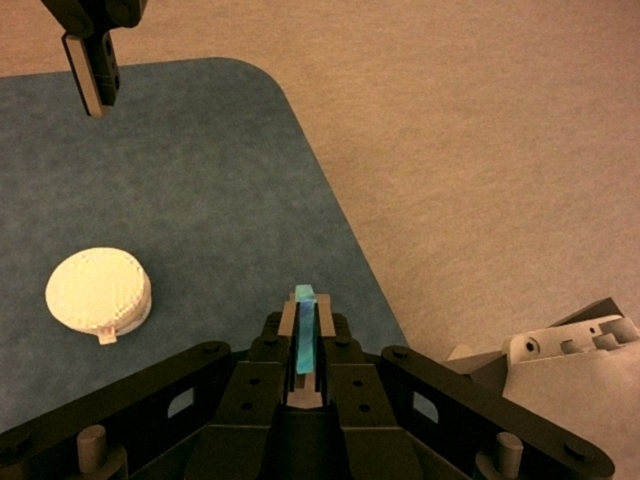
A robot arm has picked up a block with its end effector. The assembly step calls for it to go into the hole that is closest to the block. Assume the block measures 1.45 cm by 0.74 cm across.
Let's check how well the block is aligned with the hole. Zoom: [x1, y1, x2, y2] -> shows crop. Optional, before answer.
[220, 260, 420, 460]
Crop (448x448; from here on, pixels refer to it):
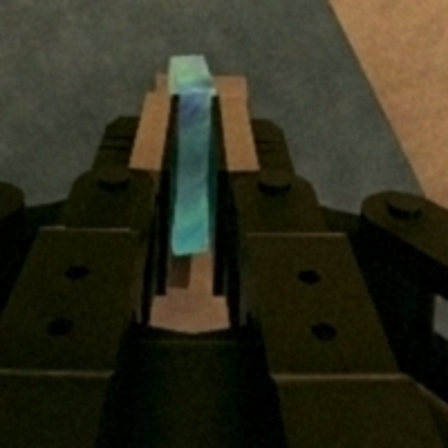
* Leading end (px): (185,231)
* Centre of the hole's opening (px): (174,261)
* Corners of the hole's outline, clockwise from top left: (156,235), (193,236), (193,288), (153,287)
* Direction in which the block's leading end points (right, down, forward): [-0.05, 0.92, 0.39]
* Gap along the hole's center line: 14.1 mm
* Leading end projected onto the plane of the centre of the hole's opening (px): (181,277)
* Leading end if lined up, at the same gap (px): (177,215)
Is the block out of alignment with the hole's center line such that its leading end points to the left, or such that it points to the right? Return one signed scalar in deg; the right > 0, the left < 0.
1.4
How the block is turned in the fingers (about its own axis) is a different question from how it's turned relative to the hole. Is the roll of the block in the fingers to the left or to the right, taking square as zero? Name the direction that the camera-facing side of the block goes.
Right
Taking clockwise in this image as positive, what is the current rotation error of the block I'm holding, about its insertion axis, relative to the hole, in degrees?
-10.3°
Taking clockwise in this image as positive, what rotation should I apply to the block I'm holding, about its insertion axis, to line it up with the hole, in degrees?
+10.3°
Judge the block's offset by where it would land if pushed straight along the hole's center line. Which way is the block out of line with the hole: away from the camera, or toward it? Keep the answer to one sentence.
It is out of line toward the camera.
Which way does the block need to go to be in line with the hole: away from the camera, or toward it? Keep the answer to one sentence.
It needs to go away from the camera.
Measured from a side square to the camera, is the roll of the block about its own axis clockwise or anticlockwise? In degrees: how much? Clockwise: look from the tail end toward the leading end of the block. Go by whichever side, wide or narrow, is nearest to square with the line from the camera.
Anticlockwise, 11.6 degrees
